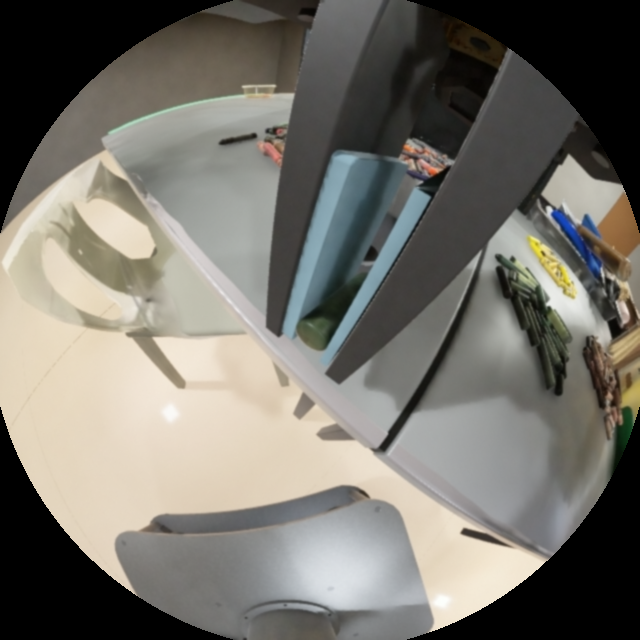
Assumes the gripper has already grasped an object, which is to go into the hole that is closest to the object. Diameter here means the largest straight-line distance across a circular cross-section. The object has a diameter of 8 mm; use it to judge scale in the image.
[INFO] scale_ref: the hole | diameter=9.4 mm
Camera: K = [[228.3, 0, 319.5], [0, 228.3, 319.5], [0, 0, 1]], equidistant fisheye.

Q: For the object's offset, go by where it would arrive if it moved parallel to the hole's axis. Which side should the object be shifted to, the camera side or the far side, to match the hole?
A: The camera side, 3 mm.
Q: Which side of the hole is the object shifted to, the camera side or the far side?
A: The far side, 3 mm.
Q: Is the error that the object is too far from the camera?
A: Yes
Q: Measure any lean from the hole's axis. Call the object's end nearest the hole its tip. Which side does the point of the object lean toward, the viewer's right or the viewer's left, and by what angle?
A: The viewer's right, 13°
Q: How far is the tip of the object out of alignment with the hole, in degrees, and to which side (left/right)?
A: 13 degrees, right
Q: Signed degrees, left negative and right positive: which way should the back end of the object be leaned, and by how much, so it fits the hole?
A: +13°
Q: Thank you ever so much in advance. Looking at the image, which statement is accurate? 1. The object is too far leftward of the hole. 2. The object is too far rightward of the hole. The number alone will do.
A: 2
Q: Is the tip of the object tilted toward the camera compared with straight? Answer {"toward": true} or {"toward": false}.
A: {"toward": false}
